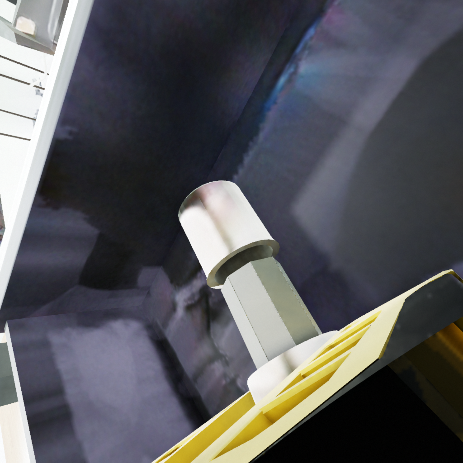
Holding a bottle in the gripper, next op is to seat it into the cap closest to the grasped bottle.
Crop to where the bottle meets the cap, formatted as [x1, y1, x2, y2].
[160, 200, 350, 390]
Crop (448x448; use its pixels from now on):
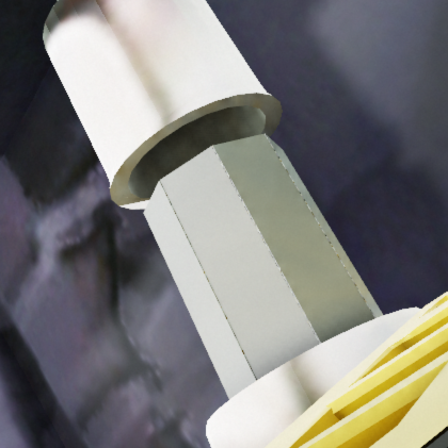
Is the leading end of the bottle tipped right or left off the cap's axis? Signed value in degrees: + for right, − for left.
1
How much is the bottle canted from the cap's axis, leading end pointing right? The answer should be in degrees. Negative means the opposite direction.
1
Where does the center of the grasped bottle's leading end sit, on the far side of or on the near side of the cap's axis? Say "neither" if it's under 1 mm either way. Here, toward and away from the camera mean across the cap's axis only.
near side
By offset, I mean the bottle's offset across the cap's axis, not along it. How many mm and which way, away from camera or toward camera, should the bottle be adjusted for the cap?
4 mm away from the camera.
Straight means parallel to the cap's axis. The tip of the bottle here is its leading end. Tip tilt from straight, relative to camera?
3° away from the camera.
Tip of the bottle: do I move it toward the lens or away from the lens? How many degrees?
Toward the lens, 3°
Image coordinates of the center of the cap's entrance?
(198, 154)
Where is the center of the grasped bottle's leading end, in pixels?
(213, 180)
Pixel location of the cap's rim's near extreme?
(182, 125)
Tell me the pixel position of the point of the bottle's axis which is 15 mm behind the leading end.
(278, 300)
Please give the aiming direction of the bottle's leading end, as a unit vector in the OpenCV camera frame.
[-0.41, -0.74, 0.53]
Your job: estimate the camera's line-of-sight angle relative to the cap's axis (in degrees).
68
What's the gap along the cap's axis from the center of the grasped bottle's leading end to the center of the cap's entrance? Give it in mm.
5 mm
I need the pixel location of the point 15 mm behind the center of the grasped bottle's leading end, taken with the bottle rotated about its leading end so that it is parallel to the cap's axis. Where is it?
(282, 300)
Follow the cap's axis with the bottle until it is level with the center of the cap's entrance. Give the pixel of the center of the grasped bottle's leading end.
(191, 141)
